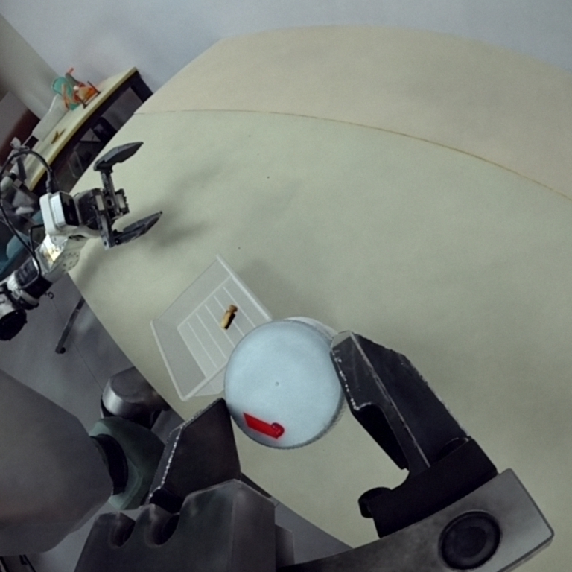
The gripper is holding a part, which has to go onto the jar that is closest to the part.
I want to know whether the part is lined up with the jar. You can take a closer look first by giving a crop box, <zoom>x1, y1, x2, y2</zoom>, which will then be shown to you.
<zoom>160, 260, 400, 500</zoom>
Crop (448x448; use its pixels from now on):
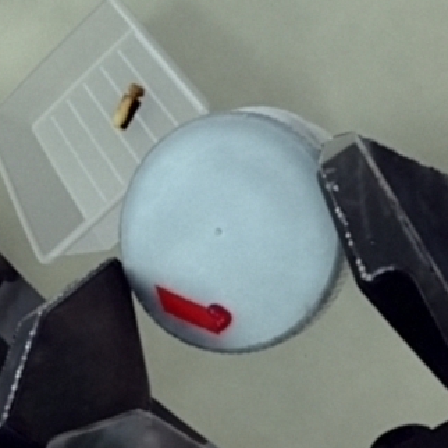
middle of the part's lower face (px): (237, 232)
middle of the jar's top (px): (248, 192)
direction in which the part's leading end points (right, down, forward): [0.41, 0.32, 0.86]
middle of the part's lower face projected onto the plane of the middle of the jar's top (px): (260, 236)

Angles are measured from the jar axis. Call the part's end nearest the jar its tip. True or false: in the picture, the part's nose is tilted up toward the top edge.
True

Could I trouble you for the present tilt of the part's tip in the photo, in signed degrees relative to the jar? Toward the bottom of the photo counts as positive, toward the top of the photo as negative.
-3°

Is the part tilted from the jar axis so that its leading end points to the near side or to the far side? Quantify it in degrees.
5 degrees to the near side

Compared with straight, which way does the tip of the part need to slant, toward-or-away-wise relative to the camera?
Away from the camera

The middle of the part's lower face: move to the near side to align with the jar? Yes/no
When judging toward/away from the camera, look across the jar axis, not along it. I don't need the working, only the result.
no
